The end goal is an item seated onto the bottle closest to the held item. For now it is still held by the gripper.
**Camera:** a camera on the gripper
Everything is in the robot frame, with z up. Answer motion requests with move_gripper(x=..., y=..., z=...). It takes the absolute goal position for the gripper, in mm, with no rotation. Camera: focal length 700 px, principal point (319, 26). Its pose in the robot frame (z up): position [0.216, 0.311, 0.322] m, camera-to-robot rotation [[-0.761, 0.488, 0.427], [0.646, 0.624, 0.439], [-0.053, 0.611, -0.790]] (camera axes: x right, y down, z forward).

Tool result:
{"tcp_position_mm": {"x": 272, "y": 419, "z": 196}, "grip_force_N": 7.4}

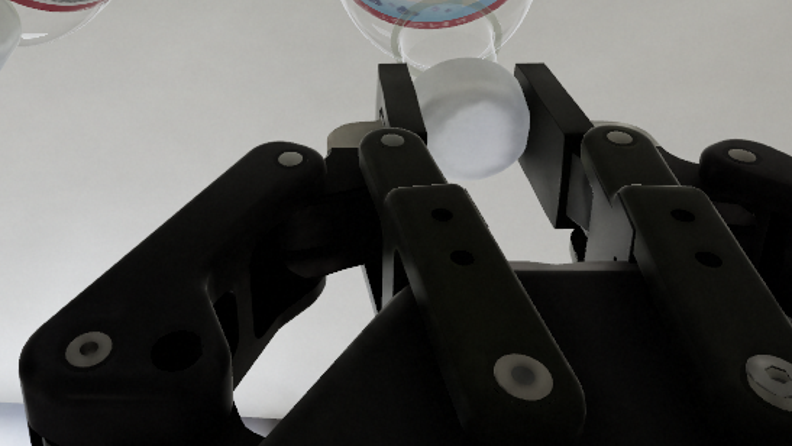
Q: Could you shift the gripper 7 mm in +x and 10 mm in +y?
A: move_gripper(x=279, y=429, z=196)
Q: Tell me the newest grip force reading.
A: 7.4 N
